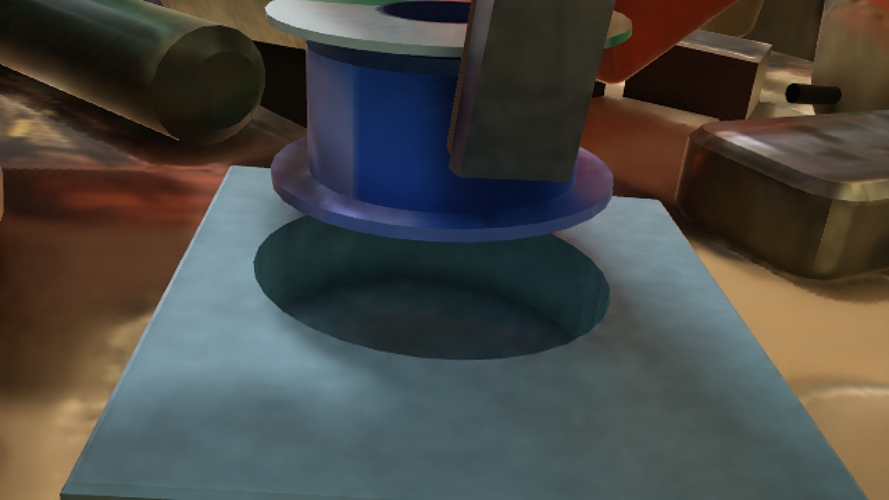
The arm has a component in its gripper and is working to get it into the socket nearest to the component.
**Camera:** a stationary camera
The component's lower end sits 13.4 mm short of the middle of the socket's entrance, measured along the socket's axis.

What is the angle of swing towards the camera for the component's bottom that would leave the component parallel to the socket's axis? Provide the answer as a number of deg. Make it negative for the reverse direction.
0
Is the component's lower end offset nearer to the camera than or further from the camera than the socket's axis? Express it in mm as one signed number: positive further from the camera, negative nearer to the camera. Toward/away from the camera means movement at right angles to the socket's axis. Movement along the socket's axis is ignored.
+7.6
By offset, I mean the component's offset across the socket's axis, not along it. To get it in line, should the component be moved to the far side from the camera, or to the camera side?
To the camera side, 7.6 mm.
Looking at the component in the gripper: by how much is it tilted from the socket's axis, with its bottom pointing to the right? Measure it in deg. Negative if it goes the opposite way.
+3
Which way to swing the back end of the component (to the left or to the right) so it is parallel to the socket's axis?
right
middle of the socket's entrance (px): (433, 267)
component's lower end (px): (442, 176)
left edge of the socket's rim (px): (257, 249)
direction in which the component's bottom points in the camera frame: [-0.04, 0.92, 0.40]
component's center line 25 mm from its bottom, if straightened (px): (458, 26)
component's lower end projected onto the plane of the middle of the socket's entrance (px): (434, 249)
